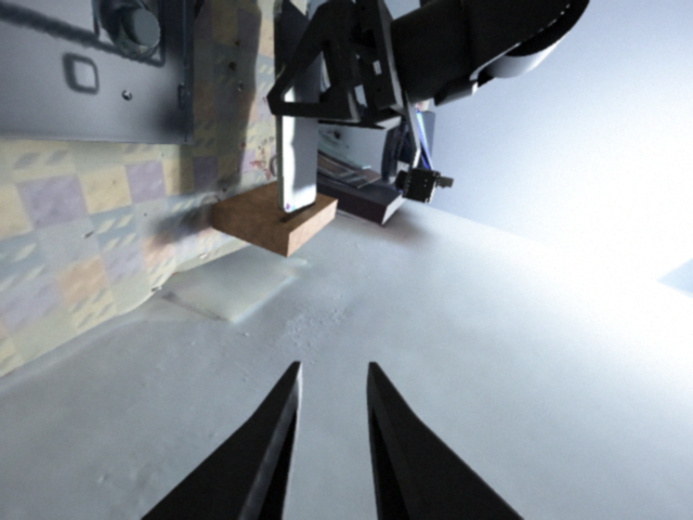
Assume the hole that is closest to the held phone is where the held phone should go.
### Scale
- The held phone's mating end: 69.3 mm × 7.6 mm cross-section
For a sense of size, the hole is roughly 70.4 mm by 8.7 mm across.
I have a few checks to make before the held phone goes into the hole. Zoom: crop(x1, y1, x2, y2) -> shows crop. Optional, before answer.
crop(190, 0, 490, 300)
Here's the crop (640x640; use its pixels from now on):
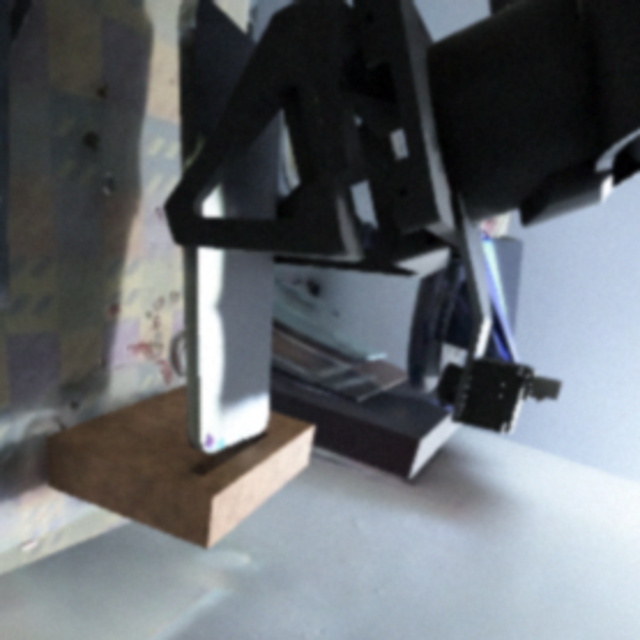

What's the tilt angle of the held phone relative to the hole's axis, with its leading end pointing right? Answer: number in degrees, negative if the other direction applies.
6

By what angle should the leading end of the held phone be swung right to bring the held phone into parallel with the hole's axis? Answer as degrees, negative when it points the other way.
-6

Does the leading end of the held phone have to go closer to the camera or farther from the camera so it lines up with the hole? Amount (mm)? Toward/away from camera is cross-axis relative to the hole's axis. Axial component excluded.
Hard to tell from this view: somewhere between 1 mm closer and 12 mm farther. I'd look again from closer, or from another side.

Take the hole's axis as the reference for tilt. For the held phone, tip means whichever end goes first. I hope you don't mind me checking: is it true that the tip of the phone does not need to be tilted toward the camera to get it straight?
Yes

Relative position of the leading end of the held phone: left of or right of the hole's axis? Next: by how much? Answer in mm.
1 mm left
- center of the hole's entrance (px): (231, 450)
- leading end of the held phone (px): (231, 441)
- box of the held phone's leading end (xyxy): [192, 429, 264, 455]
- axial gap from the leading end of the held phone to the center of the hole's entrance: 6 mm
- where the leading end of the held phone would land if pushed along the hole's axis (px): (229, 452)
